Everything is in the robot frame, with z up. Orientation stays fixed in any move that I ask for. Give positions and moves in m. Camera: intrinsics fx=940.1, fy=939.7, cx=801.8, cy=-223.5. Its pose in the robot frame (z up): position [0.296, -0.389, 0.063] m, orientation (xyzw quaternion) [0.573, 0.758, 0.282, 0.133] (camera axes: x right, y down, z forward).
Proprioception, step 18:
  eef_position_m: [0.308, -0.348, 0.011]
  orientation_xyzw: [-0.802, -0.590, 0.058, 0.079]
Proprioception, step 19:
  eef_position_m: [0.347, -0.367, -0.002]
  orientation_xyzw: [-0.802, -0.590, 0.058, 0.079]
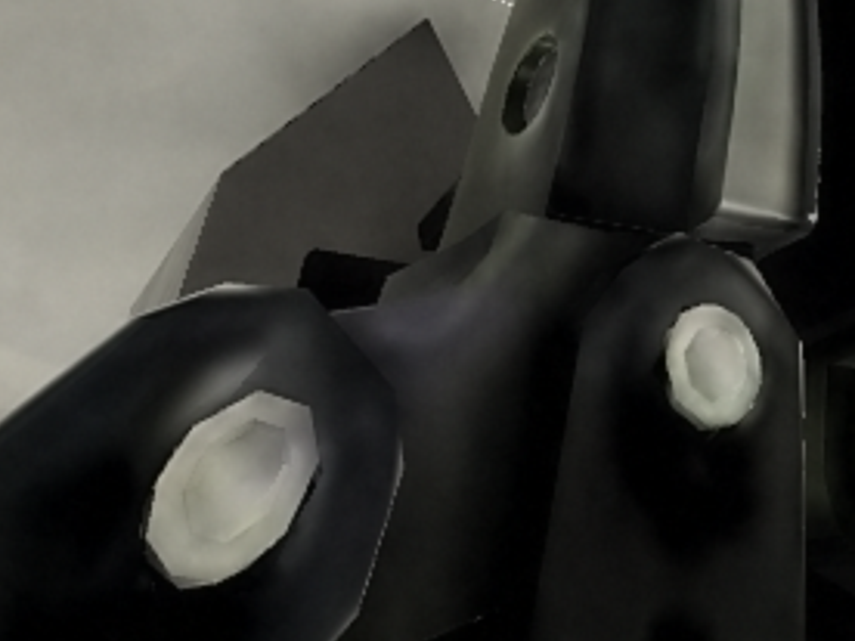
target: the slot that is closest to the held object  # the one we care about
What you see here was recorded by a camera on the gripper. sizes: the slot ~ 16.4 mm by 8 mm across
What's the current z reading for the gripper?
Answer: -0.002 m
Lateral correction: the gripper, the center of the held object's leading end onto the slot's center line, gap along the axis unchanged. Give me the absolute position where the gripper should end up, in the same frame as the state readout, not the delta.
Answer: [0.345, -0.374, 0.005]
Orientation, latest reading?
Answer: [-0.802, -0.590, 0.058, 0.079]
